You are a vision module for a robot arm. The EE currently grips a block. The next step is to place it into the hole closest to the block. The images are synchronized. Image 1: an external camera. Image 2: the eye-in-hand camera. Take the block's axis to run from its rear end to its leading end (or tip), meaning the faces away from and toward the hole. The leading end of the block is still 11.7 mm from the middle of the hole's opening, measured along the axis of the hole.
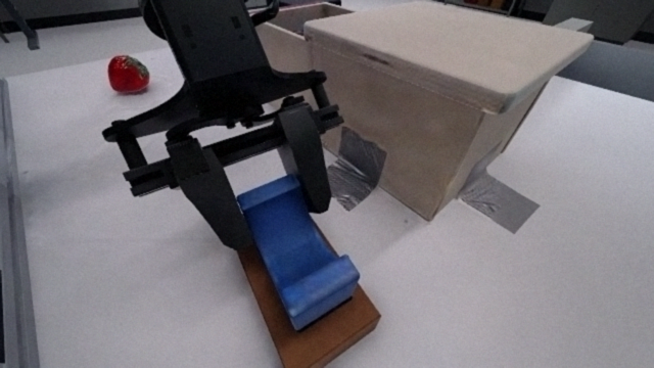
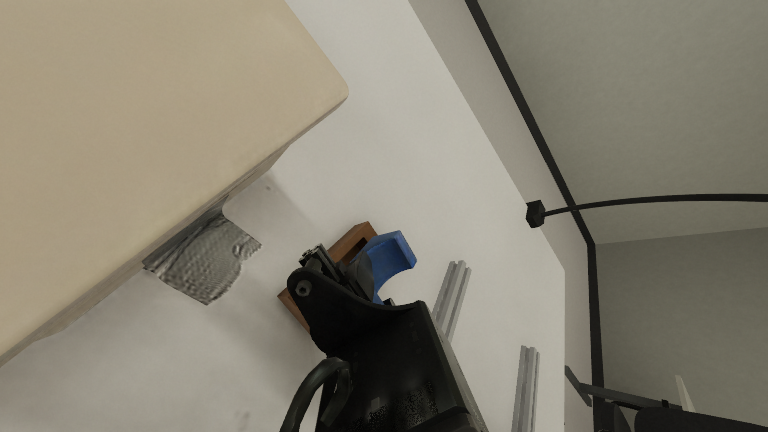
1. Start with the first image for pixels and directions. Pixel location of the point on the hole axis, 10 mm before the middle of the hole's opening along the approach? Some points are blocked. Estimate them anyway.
(297, 254)
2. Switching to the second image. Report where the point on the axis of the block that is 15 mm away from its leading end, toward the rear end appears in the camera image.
(376, 273)
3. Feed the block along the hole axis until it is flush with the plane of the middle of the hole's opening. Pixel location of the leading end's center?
(353, 275)
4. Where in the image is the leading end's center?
(362, 274)
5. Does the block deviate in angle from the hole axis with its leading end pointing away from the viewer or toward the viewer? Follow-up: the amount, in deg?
Toward, 7°
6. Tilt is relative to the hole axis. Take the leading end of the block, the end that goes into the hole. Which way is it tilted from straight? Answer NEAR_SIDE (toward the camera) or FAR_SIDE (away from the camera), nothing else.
NEAR_SIDE
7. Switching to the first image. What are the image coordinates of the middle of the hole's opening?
(298, 264)
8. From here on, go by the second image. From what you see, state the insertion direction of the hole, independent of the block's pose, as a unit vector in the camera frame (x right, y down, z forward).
[-0.64, 0.21, 0.74]
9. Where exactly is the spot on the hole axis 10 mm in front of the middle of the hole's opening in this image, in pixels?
(358, 275)
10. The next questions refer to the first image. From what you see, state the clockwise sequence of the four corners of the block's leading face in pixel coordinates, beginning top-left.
(247, 224), (295, 202), (352, 295), (296, 332)
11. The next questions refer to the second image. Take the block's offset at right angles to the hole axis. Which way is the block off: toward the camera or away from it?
Away from the camera, 2.4 mm.
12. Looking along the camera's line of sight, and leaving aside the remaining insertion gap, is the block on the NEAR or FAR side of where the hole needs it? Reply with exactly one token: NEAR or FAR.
FAR
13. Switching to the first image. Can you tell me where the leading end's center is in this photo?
(296, 257)
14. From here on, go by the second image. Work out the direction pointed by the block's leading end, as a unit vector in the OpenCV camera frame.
[-0.73, 0.23, 0.64]
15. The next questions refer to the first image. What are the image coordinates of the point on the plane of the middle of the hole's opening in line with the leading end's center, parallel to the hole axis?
(297, 268)
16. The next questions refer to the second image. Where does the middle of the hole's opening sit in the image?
(350, 275)
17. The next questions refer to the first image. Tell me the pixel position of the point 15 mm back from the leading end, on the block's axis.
(294, 245)
